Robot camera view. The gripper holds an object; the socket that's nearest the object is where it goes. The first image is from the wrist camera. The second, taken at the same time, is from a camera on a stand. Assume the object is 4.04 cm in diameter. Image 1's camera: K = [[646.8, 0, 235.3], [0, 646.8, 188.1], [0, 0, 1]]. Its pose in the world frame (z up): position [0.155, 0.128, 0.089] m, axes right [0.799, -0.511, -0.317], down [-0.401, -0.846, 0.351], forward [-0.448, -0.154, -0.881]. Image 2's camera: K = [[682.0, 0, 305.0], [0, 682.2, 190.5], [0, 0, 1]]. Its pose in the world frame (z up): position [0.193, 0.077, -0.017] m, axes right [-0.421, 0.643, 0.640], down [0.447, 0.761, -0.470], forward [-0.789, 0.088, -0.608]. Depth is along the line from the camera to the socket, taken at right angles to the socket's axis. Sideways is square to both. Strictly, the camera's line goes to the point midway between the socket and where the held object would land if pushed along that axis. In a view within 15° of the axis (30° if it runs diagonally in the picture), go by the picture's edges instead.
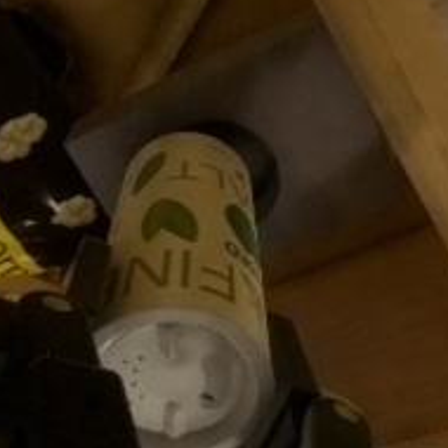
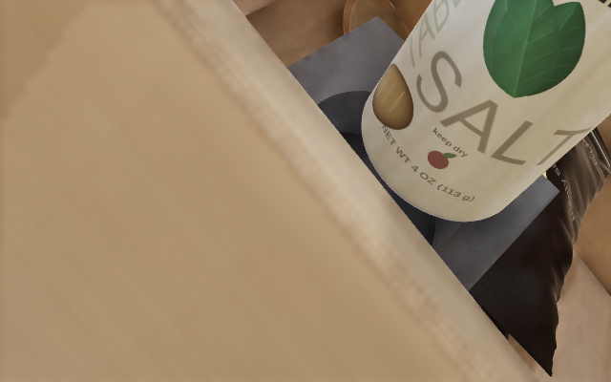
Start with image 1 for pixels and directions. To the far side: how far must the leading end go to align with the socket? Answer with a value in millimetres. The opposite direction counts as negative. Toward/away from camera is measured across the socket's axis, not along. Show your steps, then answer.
Image 1: leading end at (188,188), socket at (213,183)
Image 2: leading end at (436,150), socket at (386,165)
Let g be the gap along the axis, d the offset away from image 1's camera, and s the offset to the right in image 1
s ≈ -8.3 mm
In image 1 it looks 1.2 mm out along the axis: 0.42 g + 0.91 d + 0.04 s = 1.2
In image 2 it looks 10.0 mm out along the axis: 0.68 g + 0.44 d - 0.59 s = 10.0
Solving: g = 9.1 mm, d = -2.5 mm
Final answer: 2.5

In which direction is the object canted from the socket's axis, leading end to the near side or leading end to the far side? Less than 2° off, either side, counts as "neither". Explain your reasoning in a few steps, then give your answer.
Leading end at (188,188)
50 mm back along its center line: (181,274)
If it were straight, that would be at (184,272)
The difference has a component of 1.9 px to the far side
At about 3.36 px/mm, that's 1.9 / 3.36 = 0.6 mm
Its rear end leans asin(0.6 / 50) = 1° that way, so its leading end points to the near side
Final answer: neither

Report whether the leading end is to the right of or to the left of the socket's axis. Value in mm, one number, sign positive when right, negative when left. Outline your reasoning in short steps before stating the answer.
Leading end at (188,188), socket at (213,183)
Gap along the axis ≈ 9.2 mm
Pushed straight in, it lands at (188,176)
Its miss has a component of 24.8 px left
Scale that way ≈ 2.98 px/mm
Offset = 24.8 / 2.98 = 8.3 mm
Final answer: -8.3
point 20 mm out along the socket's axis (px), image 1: (214,210)
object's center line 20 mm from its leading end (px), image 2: (482,96)
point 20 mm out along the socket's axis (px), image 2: (425,116)
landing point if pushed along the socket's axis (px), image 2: (419,170)
